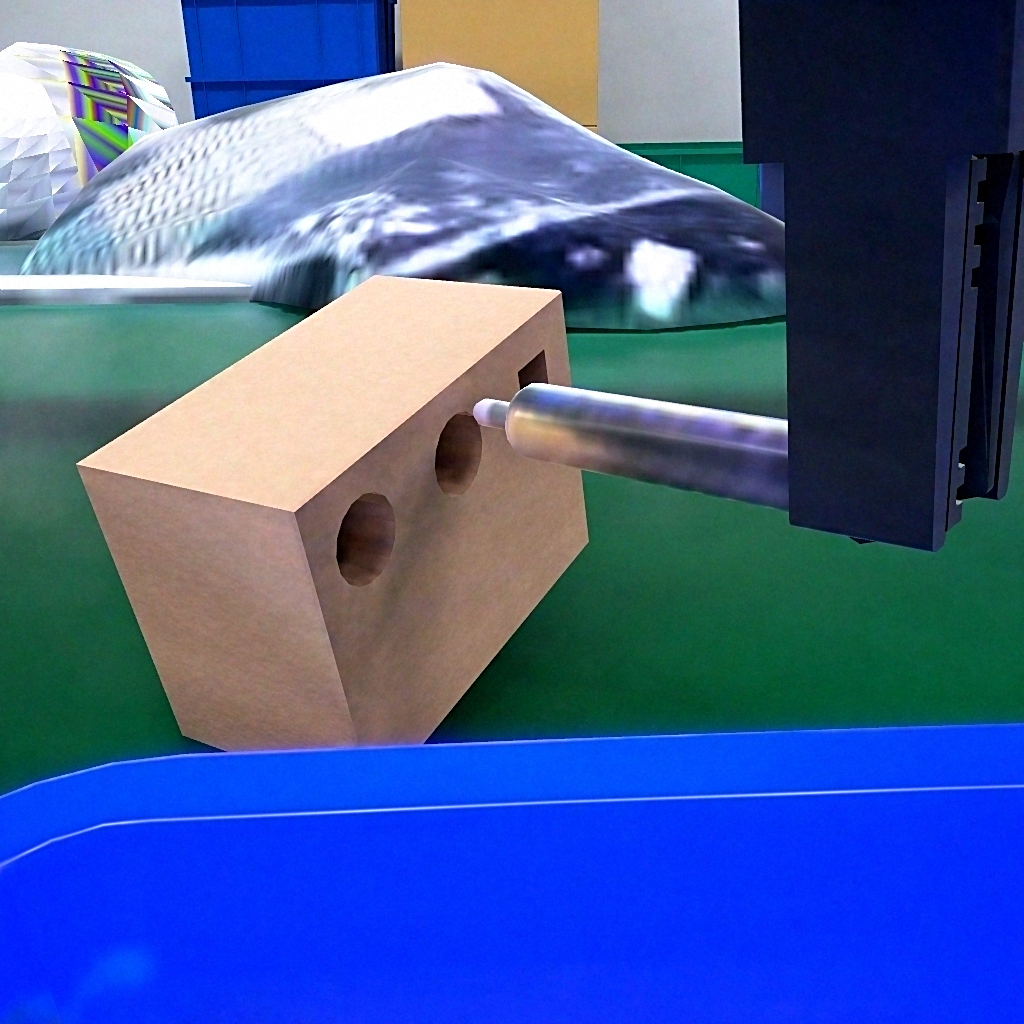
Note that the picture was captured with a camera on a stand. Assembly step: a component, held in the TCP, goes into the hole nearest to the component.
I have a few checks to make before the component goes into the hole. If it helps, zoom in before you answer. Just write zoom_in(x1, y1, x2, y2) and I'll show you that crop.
zoom_in(340, 200, 680, 540)
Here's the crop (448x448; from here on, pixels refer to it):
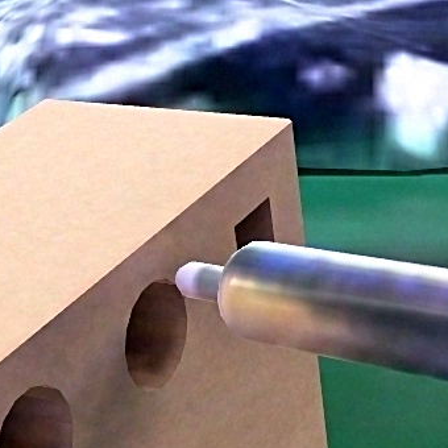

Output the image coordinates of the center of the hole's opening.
(157, 335)

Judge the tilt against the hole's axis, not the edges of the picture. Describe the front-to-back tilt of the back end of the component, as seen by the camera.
Leaning toward the camera

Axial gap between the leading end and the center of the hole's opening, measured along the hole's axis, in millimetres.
2.2 mm

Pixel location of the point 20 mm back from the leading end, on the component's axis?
(327, 303)

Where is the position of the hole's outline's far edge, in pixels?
(186, 339)

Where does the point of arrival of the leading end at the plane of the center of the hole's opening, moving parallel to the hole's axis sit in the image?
(166, 275)

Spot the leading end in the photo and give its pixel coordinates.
(183, 278)

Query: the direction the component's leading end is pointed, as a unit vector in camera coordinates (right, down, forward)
[-0.76, -0.19, 0.62]

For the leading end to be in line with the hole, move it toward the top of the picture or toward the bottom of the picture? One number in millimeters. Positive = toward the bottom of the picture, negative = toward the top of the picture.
6.8

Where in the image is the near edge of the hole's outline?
(125, 331)

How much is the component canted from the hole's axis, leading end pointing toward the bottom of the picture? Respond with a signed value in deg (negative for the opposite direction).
-1.5

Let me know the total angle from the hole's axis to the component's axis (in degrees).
10.1°
